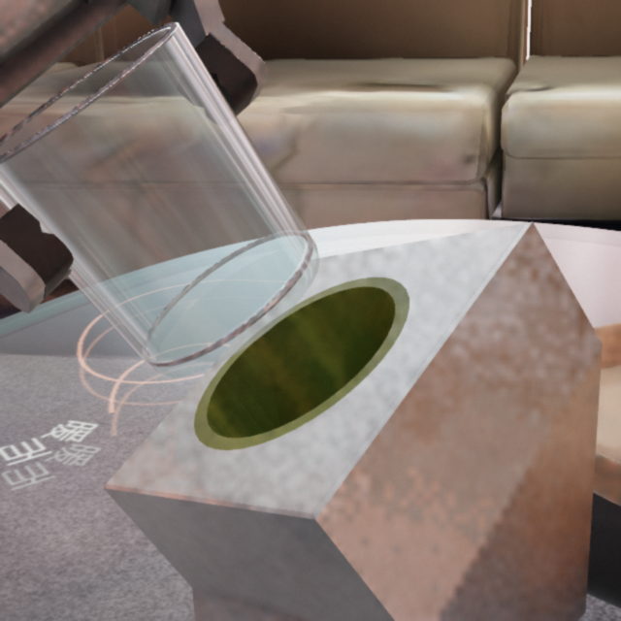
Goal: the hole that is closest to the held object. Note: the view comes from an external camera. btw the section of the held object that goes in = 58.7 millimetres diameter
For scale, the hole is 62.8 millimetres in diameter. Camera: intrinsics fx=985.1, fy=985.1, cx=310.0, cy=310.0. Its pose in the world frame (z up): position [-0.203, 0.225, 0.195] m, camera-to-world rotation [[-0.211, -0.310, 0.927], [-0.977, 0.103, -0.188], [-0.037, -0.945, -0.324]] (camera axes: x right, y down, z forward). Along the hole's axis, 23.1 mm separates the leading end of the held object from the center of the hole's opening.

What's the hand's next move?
Move the held object 5.8 mm right. Then guide it straight in.
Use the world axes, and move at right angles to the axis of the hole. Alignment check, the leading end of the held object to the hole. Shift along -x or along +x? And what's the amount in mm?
+x, 0.9 mm
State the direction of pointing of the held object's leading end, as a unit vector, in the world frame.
[0.01, -0.52, -0.85]
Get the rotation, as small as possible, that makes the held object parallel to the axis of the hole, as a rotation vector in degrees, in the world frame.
[0, 0, 0]
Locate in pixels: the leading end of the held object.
(236, 309)
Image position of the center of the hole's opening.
(298, 358)
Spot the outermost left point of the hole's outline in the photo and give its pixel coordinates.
(208, 424)
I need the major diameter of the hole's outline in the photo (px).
223 px
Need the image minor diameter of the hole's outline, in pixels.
91 px
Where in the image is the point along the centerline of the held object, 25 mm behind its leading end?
(182, 237)
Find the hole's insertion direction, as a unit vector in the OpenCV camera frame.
[0.54, 0.76, 0.37]
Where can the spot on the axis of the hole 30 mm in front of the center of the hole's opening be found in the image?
(239, 276)
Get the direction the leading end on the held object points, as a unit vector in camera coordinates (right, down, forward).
[0.54, 0.75, 0.38]
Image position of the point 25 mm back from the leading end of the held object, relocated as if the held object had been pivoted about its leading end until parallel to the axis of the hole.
(182, 237)
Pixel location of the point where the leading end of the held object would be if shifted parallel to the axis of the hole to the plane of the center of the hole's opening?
(282, 371)
